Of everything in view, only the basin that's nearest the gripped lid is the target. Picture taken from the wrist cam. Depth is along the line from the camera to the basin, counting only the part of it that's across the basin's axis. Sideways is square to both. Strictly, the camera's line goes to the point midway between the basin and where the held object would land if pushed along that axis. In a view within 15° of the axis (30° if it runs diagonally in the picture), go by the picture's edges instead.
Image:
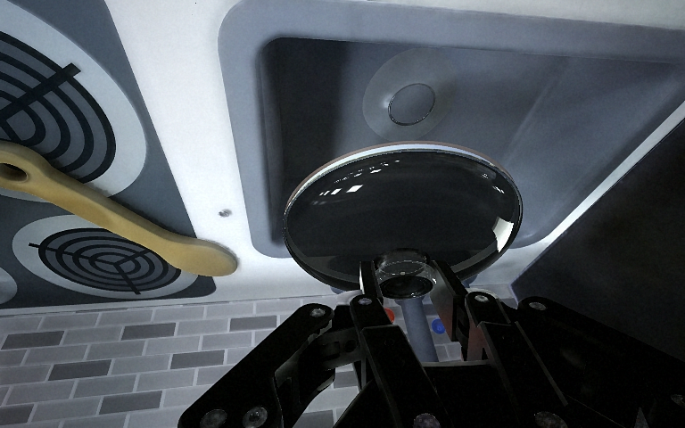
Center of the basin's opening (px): [444, 174]
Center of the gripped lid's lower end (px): [396, 228]
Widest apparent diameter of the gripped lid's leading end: 236 px
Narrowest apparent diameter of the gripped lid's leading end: 136 px
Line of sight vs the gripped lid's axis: 56°
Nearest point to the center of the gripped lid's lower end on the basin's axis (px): [467, 224]
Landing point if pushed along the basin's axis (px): [382, 176]

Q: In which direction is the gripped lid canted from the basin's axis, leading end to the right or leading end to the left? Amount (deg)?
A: 7° right

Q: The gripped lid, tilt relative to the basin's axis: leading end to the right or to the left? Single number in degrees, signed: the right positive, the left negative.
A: 7

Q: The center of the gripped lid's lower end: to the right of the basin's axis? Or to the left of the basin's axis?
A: Left

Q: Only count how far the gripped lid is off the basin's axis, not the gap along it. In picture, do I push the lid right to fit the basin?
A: Yes

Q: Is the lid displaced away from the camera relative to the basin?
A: No

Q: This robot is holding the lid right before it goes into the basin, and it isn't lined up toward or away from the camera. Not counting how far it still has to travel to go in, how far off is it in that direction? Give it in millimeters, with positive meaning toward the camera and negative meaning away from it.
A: +19 mm
